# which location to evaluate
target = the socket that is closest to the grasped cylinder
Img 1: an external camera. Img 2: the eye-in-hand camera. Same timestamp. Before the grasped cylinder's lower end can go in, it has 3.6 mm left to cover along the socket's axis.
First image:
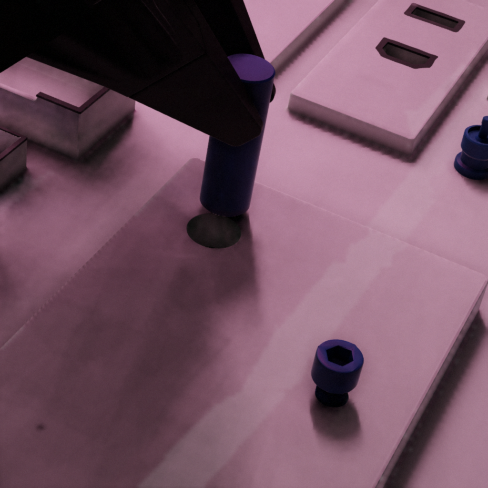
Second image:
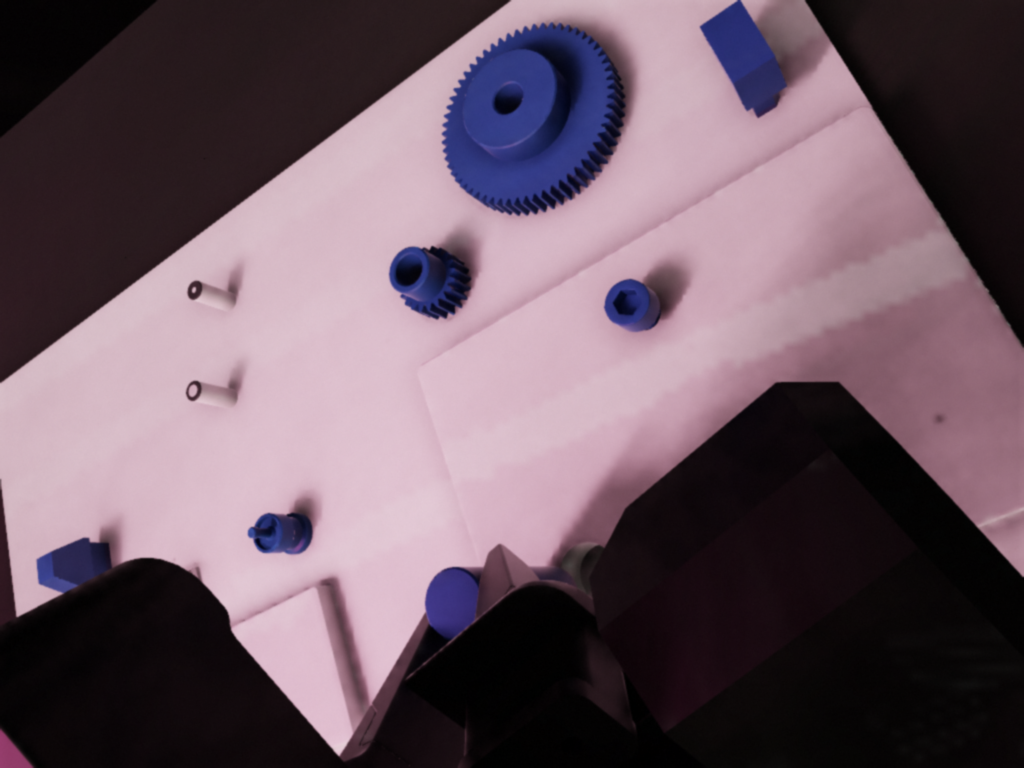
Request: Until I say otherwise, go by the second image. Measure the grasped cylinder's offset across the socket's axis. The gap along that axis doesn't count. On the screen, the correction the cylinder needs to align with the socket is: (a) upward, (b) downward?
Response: (a) upward
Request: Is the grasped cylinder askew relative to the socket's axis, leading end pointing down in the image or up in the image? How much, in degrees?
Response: 0°
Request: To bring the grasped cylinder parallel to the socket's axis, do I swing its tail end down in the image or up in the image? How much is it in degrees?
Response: 0°
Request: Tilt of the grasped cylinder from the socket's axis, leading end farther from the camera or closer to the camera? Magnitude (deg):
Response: closer, 1°
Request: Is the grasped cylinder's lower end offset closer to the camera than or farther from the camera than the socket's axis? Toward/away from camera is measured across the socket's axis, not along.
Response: farther
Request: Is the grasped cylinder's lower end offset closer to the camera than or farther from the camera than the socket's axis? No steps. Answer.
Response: farther
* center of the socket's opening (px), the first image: (213, 230)
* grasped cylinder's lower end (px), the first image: (224, 201)
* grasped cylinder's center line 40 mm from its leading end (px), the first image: (244, 94)
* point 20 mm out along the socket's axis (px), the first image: (221, 179)
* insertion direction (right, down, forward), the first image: [-0.13, 0.76, 0.63]
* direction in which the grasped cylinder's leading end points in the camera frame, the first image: [-0.15, 0.77, 0.62]
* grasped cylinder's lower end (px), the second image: (552, 596)
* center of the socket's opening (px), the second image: (588, 574)
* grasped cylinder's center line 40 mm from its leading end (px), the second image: (474, 601)
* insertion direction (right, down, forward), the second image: [0.47, 0.18, 0.86]
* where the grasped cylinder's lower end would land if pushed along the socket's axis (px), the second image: (558, 595)
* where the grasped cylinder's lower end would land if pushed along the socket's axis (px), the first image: (223, 210)
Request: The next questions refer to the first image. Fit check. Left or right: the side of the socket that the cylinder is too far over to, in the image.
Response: Right
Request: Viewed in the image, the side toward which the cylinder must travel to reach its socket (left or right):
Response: Left
